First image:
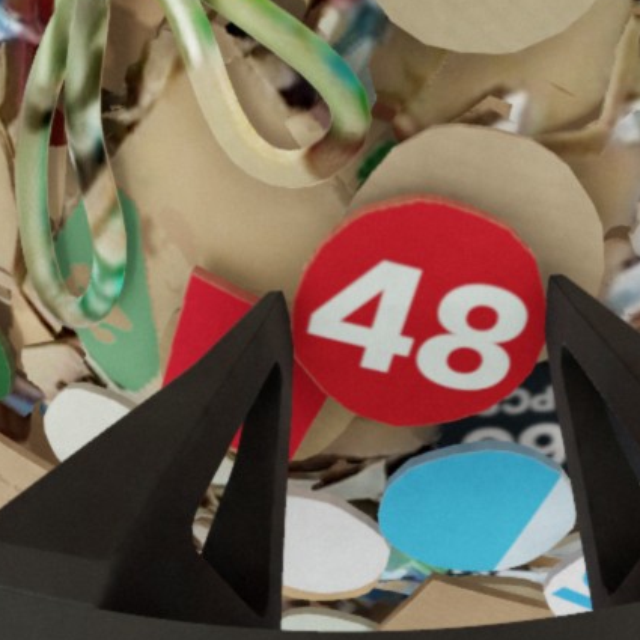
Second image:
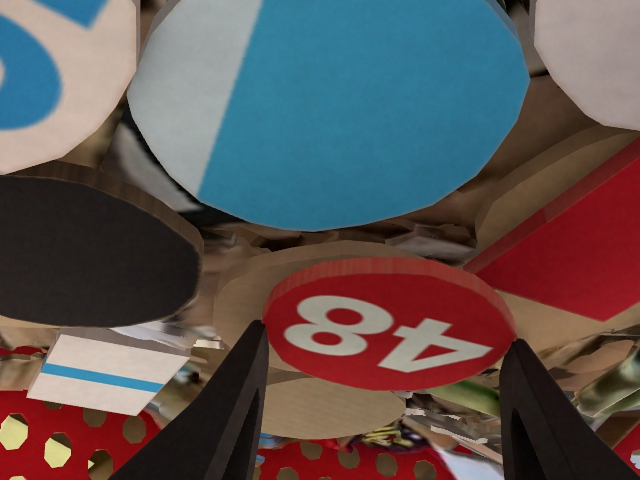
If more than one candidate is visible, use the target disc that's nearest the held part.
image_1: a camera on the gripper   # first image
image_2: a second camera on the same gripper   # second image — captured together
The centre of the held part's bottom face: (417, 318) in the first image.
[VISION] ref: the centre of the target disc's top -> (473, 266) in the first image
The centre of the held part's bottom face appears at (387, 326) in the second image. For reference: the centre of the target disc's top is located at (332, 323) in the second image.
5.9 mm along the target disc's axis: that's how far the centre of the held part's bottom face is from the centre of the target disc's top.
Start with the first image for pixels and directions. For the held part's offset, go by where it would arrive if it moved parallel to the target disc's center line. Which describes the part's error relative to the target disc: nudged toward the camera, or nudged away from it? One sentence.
It's nudged away from the camera.
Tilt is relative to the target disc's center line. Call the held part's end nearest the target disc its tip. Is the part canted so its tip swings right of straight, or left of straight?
Left
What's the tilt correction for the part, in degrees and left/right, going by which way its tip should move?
5.9° right
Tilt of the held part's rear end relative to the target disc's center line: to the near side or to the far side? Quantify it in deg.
Far side, 0.4°
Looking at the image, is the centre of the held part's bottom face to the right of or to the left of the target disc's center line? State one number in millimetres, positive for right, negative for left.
-11
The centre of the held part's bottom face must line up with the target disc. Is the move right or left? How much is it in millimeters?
Right, 11 mm
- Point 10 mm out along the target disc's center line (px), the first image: (474, 288)
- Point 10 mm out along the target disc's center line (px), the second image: (334, 361)
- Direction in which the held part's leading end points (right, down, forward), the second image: [0.08, -0.81, 0.58]
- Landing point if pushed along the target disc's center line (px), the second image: (385, 303)
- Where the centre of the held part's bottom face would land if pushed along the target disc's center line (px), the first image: (419, 304)
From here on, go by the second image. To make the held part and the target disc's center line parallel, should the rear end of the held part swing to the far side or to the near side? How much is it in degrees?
Far side, 1.2°
